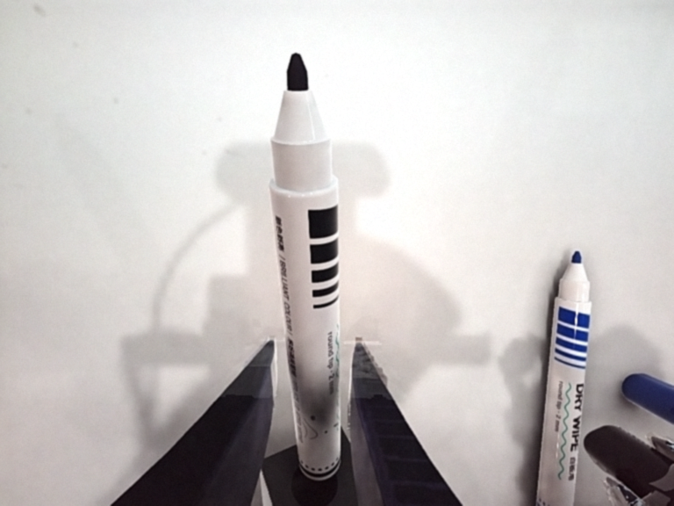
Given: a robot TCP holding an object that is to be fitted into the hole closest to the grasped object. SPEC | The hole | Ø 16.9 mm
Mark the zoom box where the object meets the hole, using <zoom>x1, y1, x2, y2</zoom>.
<zoom>220, 316, 410, 506</zoom>
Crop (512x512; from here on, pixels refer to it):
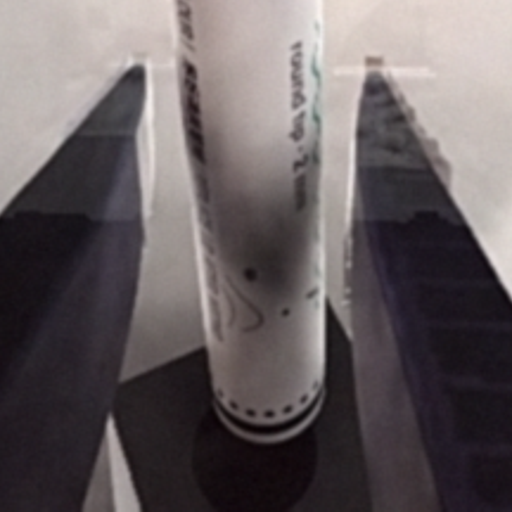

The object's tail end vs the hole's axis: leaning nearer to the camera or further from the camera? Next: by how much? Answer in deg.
nearer, 1°

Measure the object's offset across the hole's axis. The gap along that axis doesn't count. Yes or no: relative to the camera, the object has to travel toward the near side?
Yes

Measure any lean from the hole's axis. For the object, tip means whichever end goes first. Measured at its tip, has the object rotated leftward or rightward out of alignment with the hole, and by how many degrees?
Rightward, 3°

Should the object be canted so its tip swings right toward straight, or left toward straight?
Left

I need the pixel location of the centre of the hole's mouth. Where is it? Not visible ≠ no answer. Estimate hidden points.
(254, 451)

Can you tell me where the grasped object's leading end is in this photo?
(269, 403)

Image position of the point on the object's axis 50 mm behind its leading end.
(255, 162)

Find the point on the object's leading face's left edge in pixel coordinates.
(224, 403)

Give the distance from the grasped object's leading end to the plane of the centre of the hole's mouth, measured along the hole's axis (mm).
1 mm

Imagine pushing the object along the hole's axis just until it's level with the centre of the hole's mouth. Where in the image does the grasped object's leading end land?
(269, 408)

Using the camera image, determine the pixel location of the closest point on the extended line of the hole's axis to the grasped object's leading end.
(255, 446)

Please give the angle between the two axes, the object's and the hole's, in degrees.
4°
